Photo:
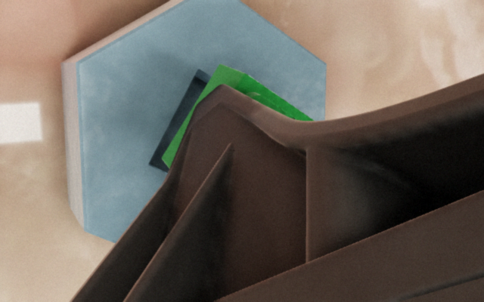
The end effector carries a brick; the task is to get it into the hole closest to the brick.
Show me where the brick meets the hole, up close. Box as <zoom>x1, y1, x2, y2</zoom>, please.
<zoom>90, 0, 350, 260</zoom>
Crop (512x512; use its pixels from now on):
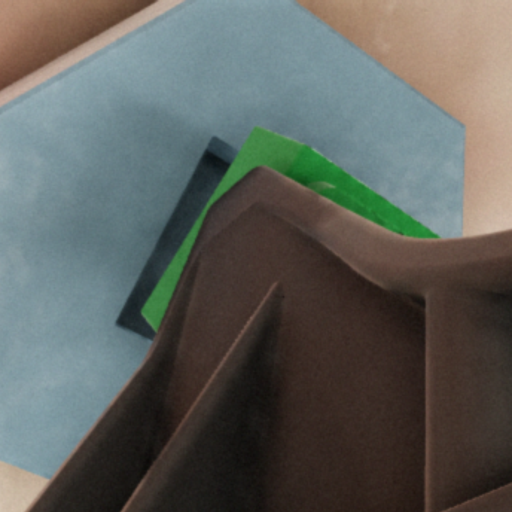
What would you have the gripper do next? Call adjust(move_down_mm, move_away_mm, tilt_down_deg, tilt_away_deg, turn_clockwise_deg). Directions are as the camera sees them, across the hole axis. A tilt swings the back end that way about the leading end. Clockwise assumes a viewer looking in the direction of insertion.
adjust(2.5, -0.2, -9, 2, -1)
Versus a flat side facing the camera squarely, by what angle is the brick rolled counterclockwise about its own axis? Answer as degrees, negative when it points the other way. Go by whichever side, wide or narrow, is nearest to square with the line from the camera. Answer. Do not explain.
4
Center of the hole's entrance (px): (249, 276)
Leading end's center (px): (282, 270)
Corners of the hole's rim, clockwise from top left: (213, 134), (371, 233), (283, 407), (113, 325)
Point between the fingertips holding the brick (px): (330, 240)
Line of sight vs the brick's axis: 26°
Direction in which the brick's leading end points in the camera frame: [-0.37, -0.28, 0.88]
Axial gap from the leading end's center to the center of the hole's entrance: 10.0 mm
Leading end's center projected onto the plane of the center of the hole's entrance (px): (255, 262)
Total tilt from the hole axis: 9°
